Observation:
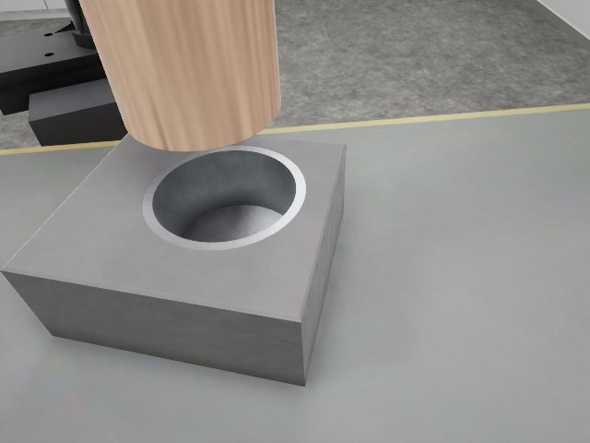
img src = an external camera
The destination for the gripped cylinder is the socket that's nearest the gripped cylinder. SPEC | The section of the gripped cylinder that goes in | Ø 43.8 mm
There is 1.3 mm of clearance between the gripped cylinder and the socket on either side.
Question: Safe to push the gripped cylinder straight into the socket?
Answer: Not yet. Move the gripped cylinder 1.0 mm right and 2.3 mm closer to the camera. Then guide it straight in.
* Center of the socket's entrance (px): [224, 190]
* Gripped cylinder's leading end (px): [204, 107]
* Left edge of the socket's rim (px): [152, 204]
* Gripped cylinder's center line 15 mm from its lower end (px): [192, 55]
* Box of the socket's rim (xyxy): [152, 150, 296, 242]
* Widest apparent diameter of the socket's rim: 145 px
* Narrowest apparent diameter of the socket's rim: 89 px
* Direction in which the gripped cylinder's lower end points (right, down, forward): [0.04, 0.71, 0.70]
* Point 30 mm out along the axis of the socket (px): [207, 107]
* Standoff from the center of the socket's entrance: 28.9 mm
